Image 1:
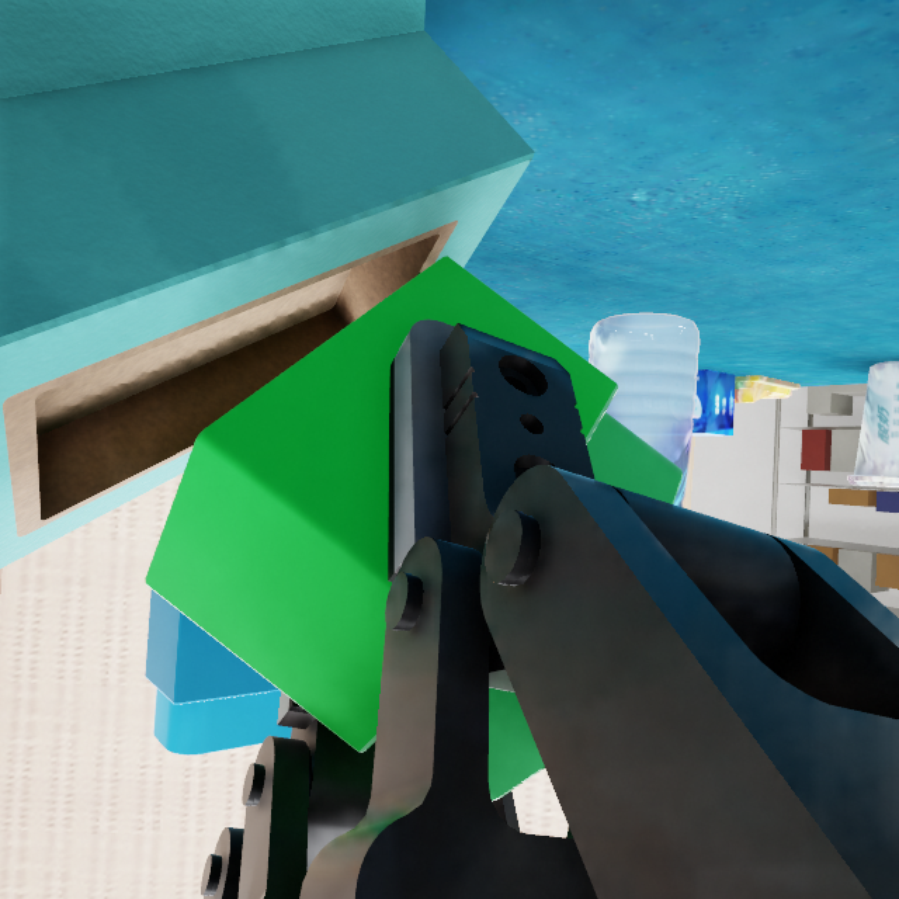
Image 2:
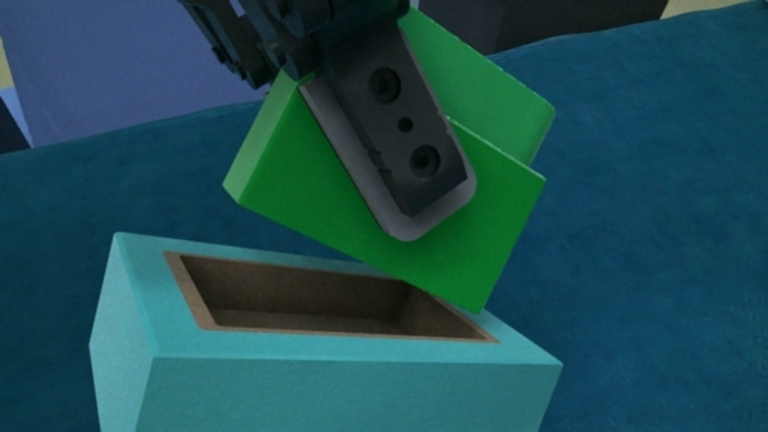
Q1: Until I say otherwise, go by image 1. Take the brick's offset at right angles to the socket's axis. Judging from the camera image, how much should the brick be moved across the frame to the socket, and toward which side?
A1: 4 mm toward the left

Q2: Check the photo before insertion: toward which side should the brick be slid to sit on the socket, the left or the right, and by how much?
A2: The left, 4 mm

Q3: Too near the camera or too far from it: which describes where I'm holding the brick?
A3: Too near the camera.

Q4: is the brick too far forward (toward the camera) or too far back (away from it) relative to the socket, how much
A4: too far forward, 3 mm

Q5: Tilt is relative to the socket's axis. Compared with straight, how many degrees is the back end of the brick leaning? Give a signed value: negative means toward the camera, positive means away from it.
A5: +4°

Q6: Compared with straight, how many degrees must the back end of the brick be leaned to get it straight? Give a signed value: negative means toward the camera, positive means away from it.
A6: -4°

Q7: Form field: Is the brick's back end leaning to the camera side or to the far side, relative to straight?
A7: The back end leans 4° to the far side.

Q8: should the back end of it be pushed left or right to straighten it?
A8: left

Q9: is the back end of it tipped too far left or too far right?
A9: right
